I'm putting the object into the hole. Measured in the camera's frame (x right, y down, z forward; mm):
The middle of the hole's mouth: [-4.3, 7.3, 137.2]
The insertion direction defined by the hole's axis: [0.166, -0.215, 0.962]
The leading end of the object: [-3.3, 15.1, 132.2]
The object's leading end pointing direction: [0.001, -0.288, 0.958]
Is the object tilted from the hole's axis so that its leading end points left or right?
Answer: Left

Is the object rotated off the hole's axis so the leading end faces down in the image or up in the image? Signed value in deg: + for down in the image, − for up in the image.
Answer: -4

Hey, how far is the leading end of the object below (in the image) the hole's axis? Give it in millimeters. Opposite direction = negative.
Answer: 6.5

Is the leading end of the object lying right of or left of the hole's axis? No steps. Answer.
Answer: Right
